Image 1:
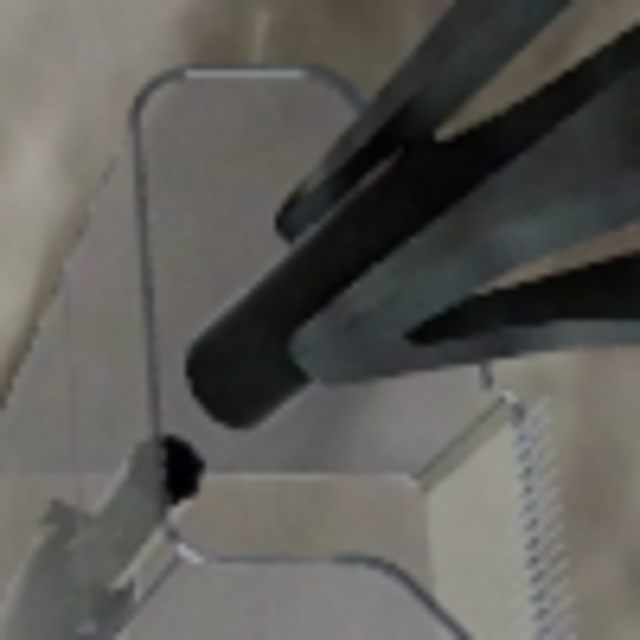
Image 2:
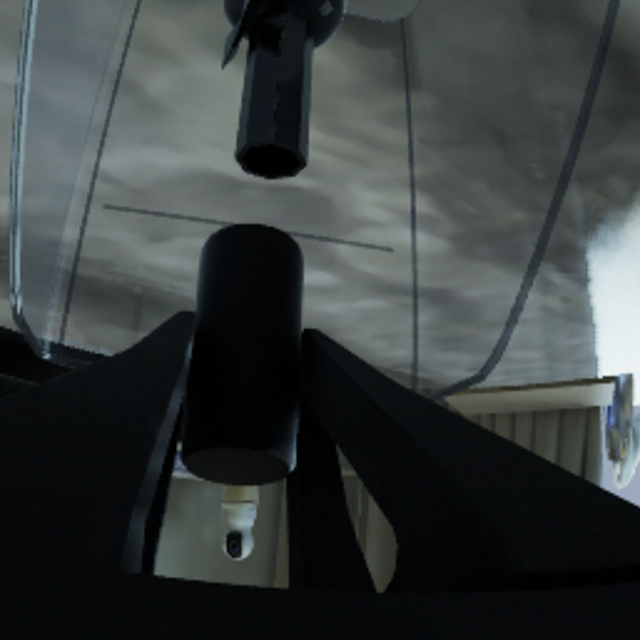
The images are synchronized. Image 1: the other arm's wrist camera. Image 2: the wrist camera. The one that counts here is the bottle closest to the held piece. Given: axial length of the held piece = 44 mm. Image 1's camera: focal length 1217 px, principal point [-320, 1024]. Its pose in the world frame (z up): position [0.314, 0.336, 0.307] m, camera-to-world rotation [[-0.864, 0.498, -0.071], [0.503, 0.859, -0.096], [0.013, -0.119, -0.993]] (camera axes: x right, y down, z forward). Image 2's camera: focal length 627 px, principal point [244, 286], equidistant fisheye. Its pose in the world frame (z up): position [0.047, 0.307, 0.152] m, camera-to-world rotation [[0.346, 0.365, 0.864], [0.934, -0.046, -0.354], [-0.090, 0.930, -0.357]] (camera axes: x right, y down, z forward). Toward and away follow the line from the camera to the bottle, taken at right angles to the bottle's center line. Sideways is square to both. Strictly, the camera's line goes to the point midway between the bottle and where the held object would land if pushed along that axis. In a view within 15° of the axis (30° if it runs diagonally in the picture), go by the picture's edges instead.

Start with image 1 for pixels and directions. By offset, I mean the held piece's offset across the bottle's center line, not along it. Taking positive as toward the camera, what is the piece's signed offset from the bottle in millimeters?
-3.3 mm

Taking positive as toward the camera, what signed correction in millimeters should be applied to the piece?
+3.3 mm

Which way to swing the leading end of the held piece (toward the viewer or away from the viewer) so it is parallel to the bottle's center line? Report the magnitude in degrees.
Away, 11°

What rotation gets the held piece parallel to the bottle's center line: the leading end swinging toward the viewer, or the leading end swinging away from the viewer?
Away

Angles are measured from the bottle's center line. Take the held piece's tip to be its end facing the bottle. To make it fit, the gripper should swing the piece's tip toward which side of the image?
Right

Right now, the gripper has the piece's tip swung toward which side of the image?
Left
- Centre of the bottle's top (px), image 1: [165, 469]
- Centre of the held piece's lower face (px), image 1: [231, 379]
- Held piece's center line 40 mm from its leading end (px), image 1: [423, 210]
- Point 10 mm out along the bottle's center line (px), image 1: [186, 440]
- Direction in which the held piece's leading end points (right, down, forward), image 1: [-0.30, 0.14, 0.94]
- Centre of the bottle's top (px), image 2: [270, 161]
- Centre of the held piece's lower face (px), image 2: [251, 258]
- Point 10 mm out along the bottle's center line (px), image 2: [267, 200]
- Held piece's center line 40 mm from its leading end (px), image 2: [238, 445]
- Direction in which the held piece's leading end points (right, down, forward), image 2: [0.06, -0.79, 0.61]
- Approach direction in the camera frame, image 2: [0.09, -0.93, 0.36]
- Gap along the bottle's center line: 24.6 mm
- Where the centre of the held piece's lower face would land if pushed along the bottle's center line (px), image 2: [261, 154]
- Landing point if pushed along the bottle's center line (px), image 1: [175, 457]
